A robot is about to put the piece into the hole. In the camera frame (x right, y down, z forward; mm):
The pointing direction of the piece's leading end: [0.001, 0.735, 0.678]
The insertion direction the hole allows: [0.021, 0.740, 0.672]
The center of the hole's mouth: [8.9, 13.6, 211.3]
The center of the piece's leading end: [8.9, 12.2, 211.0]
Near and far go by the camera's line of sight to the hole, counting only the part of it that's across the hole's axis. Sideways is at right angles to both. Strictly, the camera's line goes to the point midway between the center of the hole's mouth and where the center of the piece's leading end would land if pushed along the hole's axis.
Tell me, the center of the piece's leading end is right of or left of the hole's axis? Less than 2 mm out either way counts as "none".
none

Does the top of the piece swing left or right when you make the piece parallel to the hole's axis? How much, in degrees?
1° left

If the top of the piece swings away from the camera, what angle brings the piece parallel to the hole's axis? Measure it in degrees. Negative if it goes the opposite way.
0

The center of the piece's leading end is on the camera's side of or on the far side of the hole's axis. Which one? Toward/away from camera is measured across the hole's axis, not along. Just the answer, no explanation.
Far side
